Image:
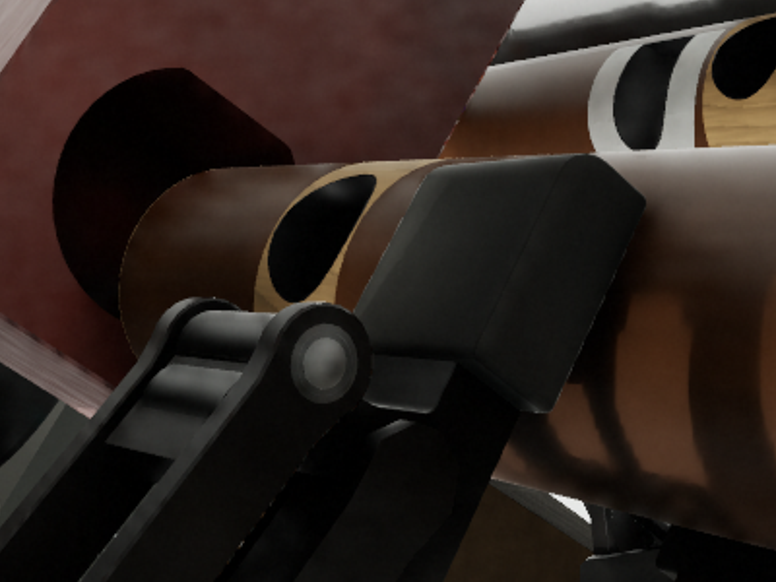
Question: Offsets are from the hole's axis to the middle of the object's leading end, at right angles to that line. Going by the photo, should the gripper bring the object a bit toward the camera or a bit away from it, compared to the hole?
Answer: A bit toward the camera, 4.6 mm.

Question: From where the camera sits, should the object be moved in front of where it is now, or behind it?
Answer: in front

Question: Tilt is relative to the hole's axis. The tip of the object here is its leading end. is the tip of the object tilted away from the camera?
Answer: no

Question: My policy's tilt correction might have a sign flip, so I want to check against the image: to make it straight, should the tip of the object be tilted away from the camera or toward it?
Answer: The tip should be tilted away from the camera.

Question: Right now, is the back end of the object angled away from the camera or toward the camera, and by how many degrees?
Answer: Away from the camera, 2 degrees

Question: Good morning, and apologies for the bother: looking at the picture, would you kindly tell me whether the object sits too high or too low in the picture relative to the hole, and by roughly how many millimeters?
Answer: Too low, by 11.1 mm

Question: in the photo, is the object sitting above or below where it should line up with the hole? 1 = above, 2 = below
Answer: 2

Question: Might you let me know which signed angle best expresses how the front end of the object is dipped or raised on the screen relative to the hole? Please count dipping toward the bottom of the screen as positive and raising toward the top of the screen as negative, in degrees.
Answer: -2°
